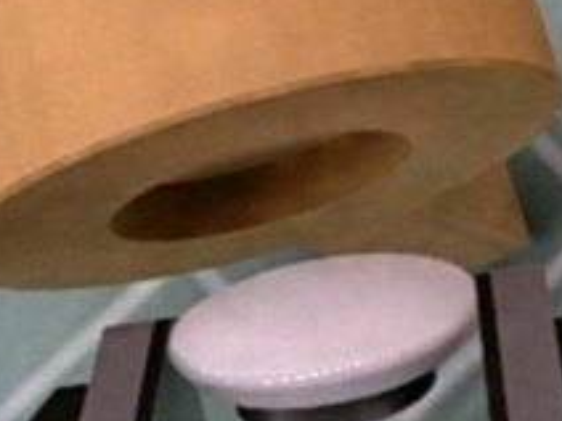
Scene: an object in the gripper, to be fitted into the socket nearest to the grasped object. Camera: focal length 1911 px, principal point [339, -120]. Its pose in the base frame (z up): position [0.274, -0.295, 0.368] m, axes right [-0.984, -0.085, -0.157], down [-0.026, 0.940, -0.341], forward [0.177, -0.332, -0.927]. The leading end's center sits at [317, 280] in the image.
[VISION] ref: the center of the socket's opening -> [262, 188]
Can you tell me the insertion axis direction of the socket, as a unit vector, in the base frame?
[0.35, -0.94, 0.00]

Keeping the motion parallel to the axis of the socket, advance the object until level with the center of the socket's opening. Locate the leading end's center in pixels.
[283, 155]

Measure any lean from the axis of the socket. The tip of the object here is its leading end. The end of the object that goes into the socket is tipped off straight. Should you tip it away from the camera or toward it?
away

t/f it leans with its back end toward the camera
false

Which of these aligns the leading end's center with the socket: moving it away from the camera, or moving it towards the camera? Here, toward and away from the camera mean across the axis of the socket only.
away

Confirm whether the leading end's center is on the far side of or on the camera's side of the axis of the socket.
camera's side

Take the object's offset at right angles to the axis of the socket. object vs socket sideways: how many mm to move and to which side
2.8 mm, left

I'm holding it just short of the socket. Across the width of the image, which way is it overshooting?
To the right.

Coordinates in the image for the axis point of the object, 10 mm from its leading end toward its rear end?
[335, 381]

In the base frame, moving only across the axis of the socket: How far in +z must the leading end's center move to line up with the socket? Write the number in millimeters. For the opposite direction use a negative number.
-10.3

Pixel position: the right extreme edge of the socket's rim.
[413, 146]

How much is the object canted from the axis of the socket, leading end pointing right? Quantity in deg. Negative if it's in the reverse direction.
5

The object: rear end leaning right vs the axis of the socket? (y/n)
no

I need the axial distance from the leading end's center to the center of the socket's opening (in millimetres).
12.5 mm

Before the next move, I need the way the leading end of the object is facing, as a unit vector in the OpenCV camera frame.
[-0.17, -0.98, -0.13]

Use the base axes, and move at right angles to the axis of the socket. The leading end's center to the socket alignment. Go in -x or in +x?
+x

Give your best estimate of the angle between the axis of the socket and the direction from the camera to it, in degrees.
76°
